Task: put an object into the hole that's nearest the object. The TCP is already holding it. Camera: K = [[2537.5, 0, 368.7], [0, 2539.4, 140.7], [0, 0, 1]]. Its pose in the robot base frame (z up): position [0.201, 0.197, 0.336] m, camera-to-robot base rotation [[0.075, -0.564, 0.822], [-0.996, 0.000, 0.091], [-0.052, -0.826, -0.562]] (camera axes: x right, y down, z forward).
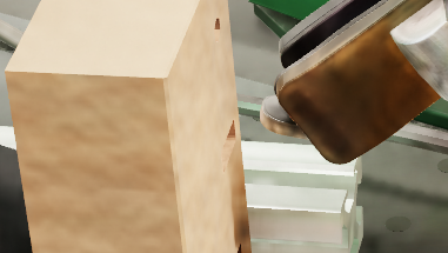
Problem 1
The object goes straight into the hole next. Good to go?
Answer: Not yet. Tilt the object's tail end 8° up in the image and 19° towards the camera, pivoting on its leading end. Shift the object 7.1 mm down in the image and 5.3 mm away from the camera. Then slide it straight in.

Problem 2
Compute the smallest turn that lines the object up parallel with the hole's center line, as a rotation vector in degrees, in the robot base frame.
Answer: [-17, 2, -11]

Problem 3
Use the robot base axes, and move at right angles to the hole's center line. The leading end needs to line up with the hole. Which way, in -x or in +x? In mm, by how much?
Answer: 0.3 mm +x

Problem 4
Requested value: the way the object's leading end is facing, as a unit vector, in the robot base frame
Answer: [-0.11, 0.95, 0.30]

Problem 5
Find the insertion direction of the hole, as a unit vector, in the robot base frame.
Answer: [0.09, 1.00, 0.00]
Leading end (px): (260, 110)
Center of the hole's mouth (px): (228, 145)
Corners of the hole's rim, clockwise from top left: (233, 118), (236, 139), (223, 173), (221, 152)
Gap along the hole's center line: 7.2 mm
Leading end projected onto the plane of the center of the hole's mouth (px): (224, 109)
